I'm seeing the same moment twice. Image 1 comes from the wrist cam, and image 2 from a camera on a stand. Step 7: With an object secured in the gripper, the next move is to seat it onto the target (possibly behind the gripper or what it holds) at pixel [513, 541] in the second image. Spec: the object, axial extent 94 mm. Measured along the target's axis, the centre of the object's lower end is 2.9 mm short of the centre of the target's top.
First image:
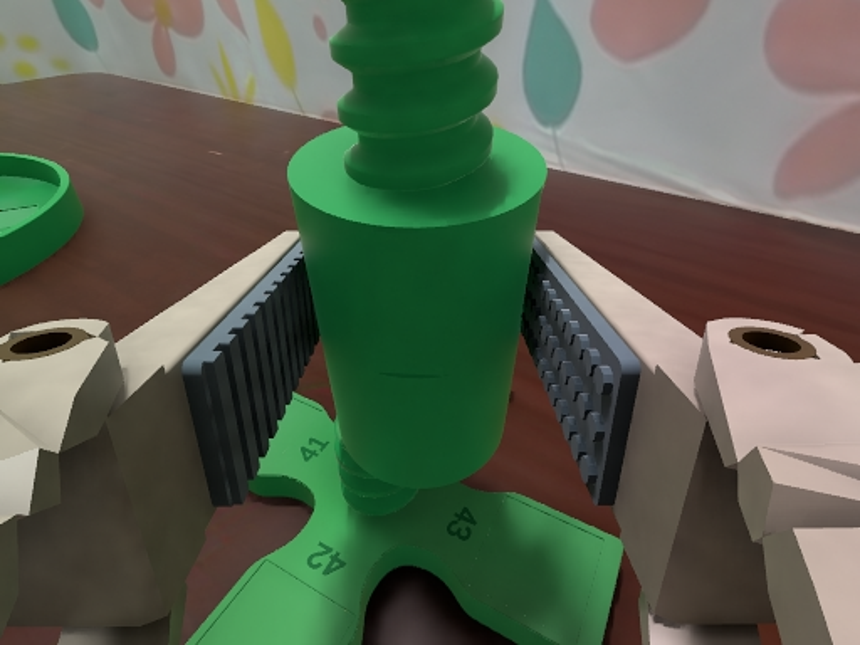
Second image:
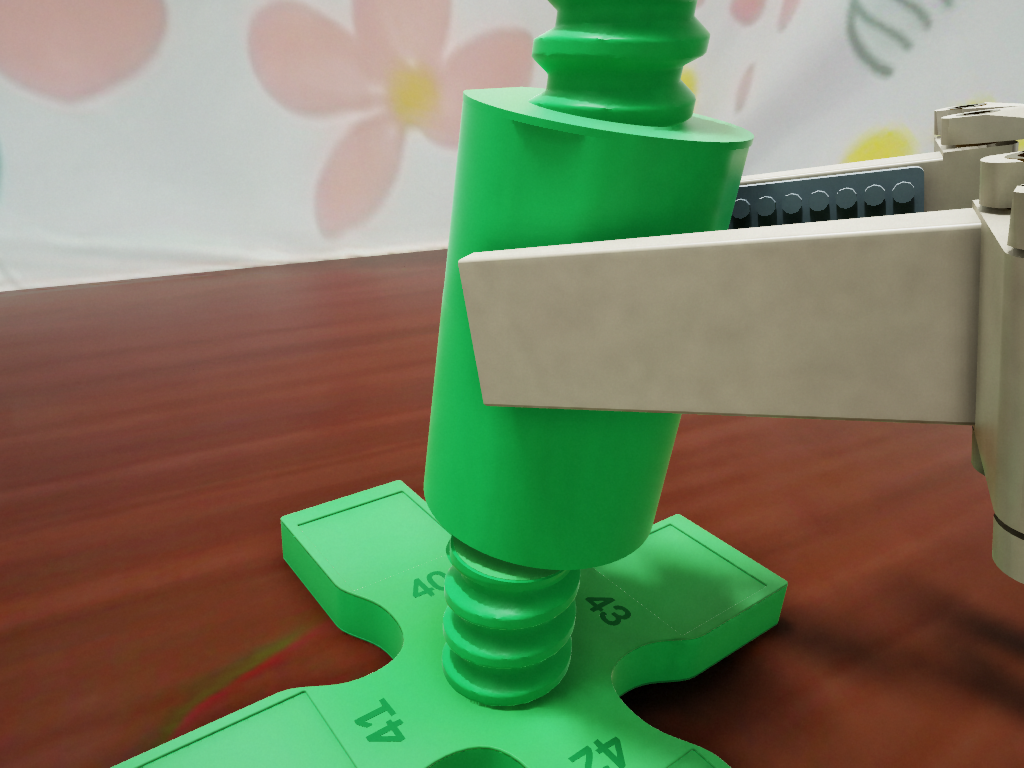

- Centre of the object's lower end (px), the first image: [422, 413]
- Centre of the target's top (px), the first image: [375, 421]
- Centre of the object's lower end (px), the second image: [539, 493]
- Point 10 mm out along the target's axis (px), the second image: [516, 491]
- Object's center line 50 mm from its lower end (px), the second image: [587, 225]
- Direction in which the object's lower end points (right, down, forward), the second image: [-0.13, 0.89, 0.44]
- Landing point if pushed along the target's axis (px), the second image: [537, 507]
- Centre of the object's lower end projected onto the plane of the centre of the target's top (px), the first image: [422, 420]
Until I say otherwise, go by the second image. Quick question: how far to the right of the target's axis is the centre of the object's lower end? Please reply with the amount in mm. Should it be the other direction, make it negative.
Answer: 3.9
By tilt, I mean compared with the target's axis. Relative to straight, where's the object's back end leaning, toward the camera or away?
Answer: It's leaning toward the camera.
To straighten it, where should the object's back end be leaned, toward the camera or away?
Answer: It should be leaned away from the camera.
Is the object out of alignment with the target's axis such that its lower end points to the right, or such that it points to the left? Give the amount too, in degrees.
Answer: Left, 4°
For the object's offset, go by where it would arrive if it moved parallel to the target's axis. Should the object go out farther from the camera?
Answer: No
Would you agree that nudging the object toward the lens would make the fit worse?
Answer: No
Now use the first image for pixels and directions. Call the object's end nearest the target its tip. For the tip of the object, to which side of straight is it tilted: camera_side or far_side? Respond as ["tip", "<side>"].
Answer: ["tip", "far_side"]
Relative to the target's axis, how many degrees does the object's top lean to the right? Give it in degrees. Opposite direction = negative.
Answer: -1
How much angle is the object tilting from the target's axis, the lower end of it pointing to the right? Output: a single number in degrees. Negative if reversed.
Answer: 1
